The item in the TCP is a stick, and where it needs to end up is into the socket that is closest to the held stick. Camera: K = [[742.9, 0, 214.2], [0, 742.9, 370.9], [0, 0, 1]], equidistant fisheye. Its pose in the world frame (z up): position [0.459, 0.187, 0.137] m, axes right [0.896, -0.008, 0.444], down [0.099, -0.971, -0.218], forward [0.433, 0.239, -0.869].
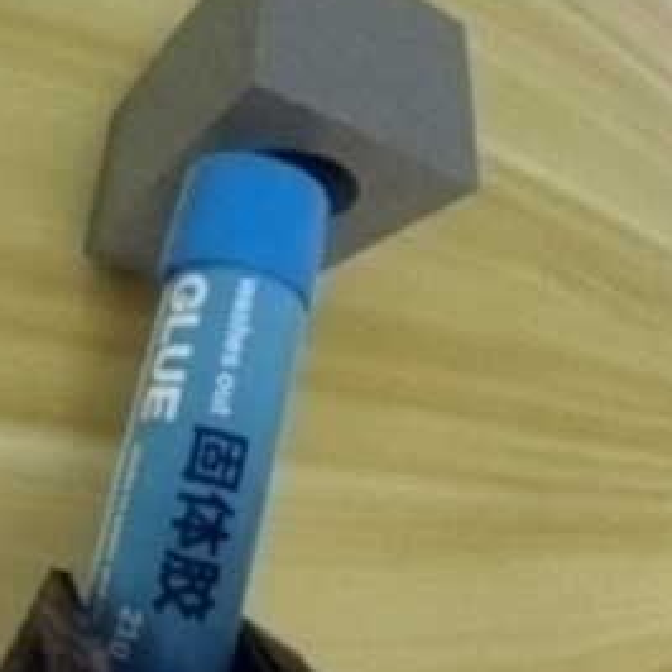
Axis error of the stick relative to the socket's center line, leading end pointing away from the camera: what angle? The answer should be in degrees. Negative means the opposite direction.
1

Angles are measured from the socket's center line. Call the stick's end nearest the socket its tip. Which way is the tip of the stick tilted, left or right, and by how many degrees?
Right, 7 degrees

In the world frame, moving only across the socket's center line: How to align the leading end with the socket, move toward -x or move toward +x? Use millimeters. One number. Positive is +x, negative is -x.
12

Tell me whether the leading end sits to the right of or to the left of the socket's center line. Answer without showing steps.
Left

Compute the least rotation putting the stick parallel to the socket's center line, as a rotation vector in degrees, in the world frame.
[-3, 0, 6]

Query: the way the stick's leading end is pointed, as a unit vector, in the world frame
[0.23, 0.97, 0.04]

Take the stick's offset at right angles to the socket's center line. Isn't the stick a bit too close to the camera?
Yes

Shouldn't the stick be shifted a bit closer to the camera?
No

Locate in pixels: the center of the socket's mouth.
(290, 188)

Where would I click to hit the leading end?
(257, 194)

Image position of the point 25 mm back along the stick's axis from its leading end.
(228, 318)

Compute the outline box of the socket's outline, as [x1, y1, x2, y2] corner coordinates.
[221, 149, 359, 221]

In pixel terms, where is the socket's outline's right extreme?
(359, 194)

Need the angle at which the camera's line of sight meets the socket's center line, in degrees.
58°

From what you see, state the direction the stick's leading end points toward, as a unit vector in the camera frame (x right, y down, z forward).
[0.22, -0.93, 0.29]

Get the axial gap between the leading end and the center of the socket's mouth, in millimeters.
11 mm

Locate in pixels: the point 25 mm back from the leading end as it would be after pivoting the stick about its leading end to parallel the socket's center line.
(245, 321)

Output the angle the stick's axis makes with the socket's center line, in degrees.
7°
